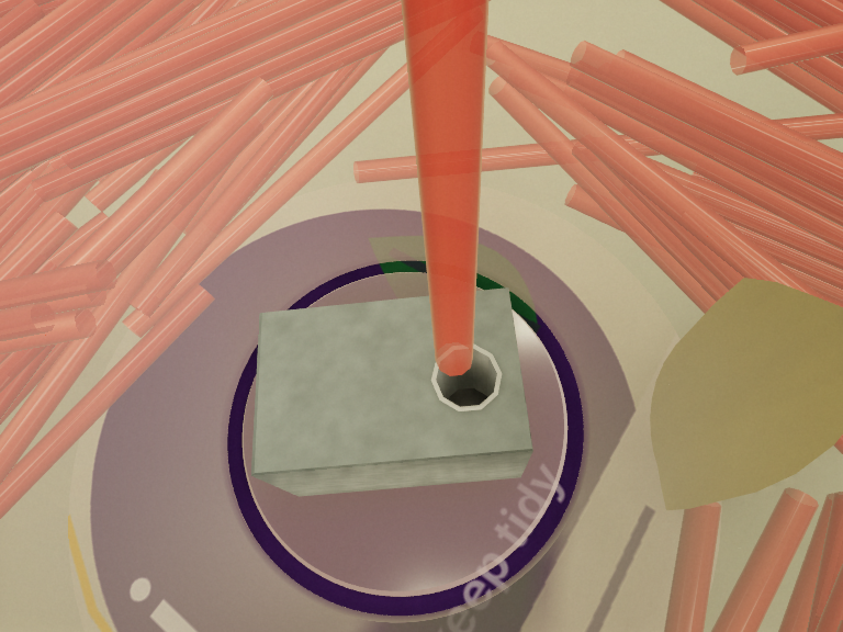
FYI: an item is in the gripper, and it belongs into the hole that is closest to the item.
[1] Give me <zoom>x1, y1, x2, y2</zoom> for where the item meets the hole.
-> <zoom>370, 240, 540, 410</zoom>
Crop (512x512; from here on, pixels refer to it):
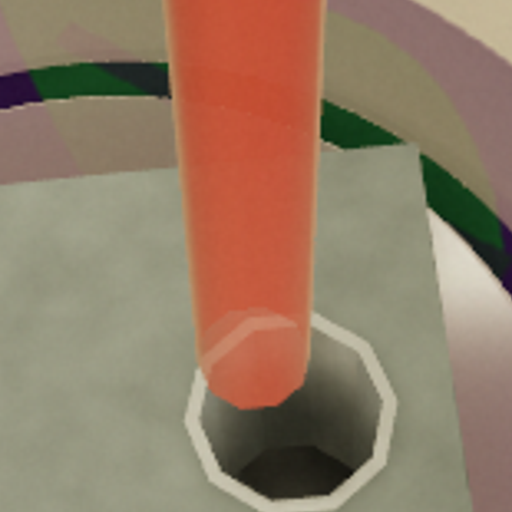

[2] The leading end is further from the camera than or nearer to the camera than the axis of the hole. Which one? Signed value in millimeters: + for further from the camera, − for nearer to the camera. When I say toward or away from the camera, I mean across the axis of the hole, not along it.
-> 0

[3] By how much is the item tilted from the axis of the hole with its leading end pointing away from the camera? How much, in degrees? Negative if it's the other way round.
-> -4

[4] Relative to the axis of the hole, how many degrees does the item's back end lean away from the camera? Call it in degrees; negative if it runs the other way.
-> 4
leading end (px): (253,357)
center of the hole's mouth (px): (290,411)
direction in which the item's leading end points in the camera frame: [0.06, 0.48, 0.88]
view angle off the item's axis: 24 degrees
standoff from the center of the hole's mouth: 8 mm
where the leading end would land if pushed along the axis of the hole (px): (258,407)
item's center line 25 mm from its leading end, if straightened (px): (229,119)
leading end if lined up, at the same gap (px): (288,361)
